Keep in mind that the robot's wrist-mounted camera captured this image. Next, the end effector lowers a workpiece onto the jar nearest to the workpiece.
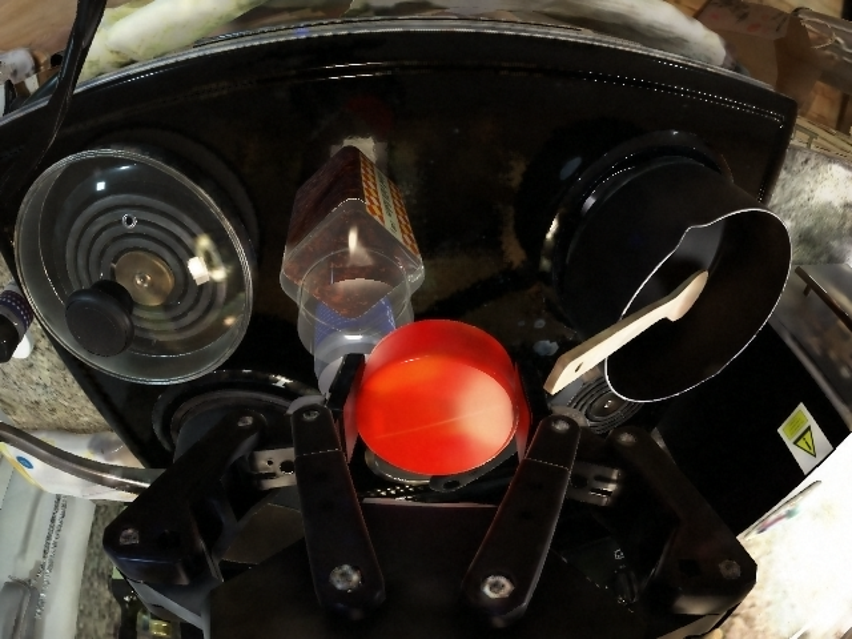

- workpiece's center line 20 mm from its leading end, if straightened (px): [451, 426]
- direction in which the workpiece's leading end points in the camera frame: [0.06, -0.47, 0.88]
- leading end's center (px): [439, 383]
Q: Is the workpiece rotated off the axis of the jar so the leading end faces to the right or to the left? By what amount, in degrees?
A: right, 13 degrees
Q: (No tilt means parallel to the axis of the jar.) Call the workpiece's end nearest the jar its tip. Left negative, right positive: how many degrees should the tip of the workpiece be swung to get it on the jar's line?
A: -13°
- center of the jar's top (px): [356, 327]
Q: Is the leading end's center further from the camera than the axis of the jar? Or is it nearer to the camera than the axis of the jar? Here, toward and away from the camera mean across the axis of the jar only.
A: further
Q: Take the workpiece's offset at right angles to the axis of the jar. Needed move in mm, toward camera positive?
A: 2.7 mm
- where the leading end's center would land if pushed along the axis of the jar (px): [421, 320]
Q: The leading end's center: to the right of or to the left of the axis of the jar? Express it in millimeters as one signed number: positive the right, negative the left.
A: 28.4
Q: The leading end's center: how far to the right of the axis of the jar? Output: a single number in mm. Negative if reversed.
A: 28.4
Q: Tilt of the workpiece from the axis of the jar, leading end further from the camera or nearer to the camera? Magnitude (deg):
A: further, 14 degrees
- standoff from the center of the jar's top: 36.6 mm
